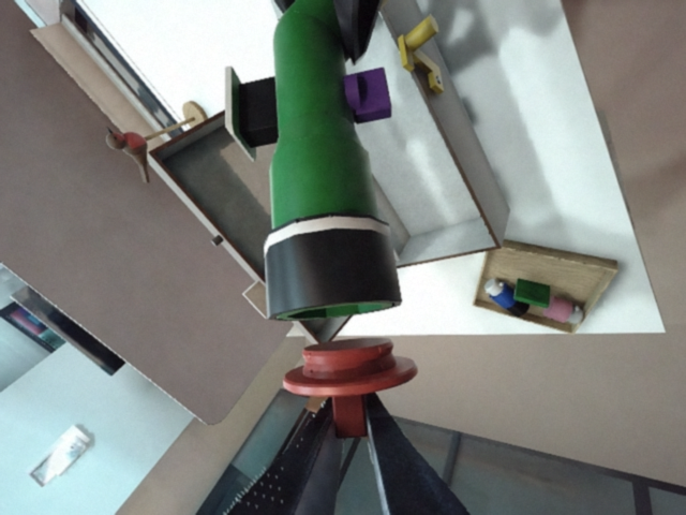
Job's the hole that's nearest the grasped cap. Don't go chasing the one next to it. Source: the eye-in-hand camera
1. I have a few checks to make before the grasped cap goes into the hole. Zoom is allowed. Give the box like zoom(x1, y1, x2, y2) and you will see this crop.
zoom(240, 280, 420, 460)
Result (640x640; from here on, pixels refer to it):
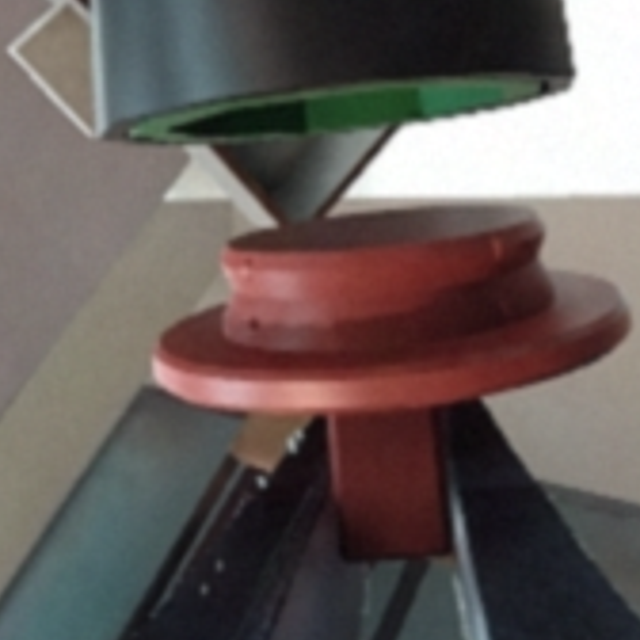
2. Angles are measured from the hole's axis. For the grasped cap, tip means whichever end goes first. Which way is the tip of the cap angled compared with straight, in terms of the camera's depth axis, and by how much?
Toward the camera, 6°
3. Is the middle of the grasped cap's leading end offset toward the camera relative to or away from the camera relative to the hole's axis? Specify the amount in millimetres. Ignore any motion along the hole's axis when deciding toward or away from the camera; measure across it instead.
Hard to tell from this view: somewhere between 14 mm toward and 7 mm away. I'd look again from closer, or from another side.
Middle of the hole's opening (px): (340, 114)
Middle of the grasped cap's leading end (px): (381, 226)
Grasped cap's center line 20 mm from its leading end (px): (398, 394)
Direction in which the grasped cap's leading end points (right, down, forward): [-0.10, -0.98, 0.17]
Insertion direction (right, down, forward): [-0.11, -0.95, 0.28]
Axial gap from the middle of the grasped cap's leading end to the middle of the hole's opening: 14 mm
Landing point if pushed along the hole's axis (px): (368, 111)
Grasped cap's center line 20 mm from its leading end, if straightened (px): (401, 397)
